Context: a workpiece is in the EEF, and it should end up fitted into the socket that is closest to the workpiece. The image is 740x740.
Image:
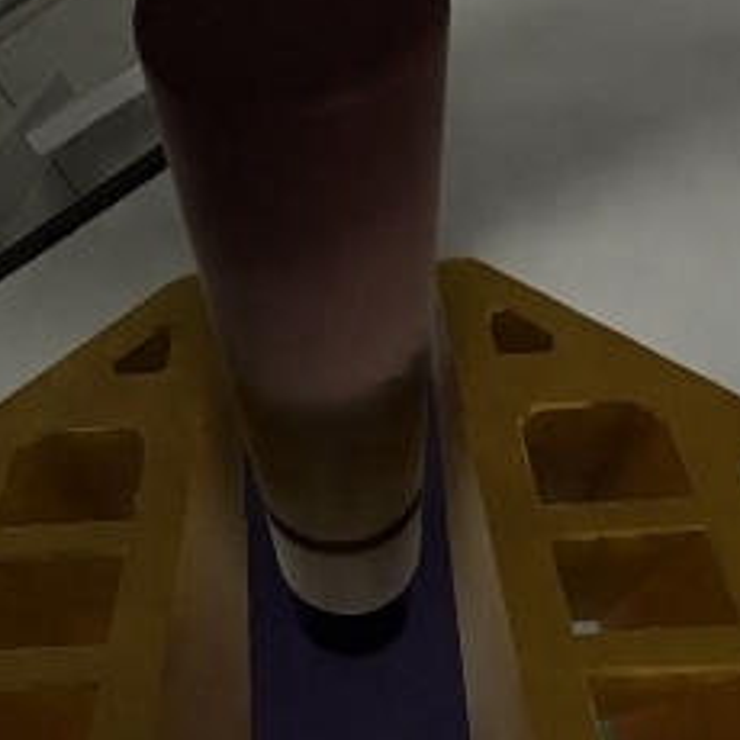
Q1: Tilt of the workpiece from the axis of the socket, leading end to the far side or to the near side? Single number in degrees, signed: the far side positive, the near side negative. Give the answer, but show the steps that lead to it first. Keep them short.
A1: If it were straight, the workpiece would be seen about 19° from end-on
It's seen about 23° from end-on
Its rear end leans 23 - 19 = 4° to the far side, so its leading end points to the near side
Answer: -4
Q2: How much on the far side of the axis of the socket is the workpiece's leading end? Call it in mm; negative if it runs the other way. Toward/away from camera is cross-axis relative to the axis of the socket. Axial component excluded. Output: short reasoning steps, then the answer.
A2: Leading end at (348, 549), socket at (351, 596)
Gap along the axis ≈ 31.6 mm
Pushed straight in, it lands at (353, 609)
Its miss has a component of 13.2 px to the near side
Scale that way ≈ 5.73 px/mm
Offset = 13.2 / 5.73 = 2.3 mm
Answer: -2.3
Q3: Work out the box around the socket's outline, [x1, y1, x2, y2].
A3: [291, 540, 411, 655]
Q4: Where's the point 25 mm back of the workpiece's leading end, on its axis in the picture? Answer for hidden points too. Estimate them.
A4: (339, 468)
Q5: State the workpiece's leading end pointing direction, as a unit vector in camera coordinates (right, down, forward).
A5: [0.09, 0.46, 0.88]
